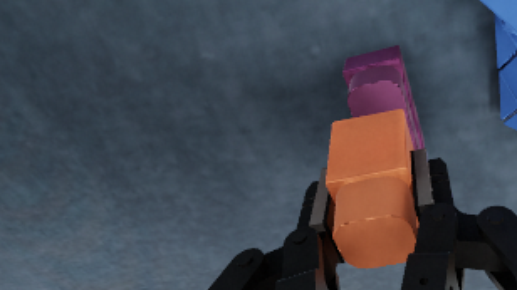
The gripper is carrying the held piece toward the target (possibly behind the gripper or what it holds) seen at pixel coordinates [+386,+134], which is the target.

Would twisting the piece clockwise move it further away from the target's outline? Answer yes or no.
Yes
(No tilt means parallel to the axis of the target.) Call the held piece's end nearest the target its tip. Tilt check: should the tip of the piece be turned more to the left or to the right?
right
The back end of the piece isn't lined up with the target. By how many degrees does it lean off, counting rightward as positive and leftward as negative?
+2°
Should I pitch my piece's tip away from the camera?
Yes.
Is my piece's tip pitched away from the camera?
No.
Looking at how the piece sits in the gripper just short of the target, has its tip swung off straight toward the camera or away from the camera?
Its tip has swung 7° toward the camera.
